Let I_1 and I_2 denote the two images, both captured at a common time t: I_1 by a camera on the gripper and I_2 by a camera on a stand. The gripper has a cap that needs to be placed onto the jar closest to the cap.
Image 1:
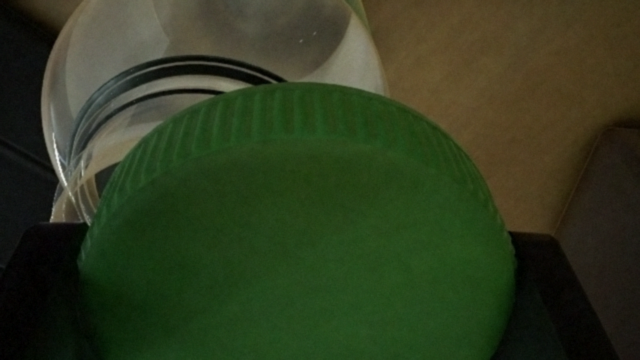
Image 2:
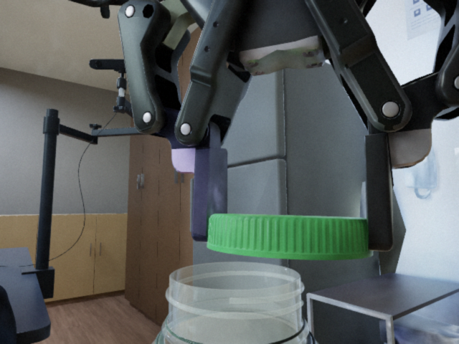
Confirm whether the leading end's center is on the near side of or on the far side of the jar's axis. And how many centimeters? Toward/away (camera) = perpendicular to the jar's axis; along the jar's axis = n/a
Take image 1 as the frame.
1.0 cm to the near side
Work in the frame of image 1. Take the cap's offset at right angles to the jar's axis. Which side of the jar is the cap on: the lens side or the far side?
the lens side
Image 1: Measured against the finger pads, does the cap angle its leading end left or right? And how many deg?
0°
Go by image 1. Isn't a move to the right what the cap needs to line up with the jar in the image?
No
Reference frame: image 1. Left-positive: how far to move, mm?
17 mm
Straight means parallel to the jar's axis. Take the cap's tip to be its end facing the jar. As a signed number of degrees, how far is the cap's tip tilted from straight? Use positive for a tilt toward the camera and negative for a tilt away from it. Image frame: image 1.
-2°
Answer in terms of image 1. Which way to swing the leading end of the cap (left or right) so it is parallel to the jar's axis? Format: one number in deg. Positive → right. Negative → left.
1
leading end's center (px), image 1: (299, 265)
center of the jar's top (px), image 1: (194, 263)
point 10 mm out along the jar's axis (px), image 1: (184, 308)
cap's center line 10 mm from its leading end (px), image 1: (300, 315)
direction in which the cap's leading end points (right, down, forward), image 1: [-0.05, -0.55, 0.83]
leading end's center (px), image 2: (285, 248)
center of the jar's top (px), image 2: (234, 272)
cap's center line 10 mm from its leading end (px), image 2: (286, 221)
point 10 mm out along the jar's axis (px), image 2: (234, 245)
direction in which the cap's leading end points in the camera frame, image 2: [-0.03, 0.99, -0.14]
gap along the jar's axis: 0.9 cm
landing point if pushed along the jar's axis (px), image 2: (286, 272)
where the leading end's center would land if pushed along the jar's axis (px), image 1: (299, 228)
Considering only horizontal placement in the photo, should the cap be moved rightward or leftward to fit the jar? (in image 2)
It should be moved leftward.
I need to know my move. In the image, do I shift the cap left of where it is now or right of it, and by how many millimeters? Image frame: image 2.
Left of it, 19 mm
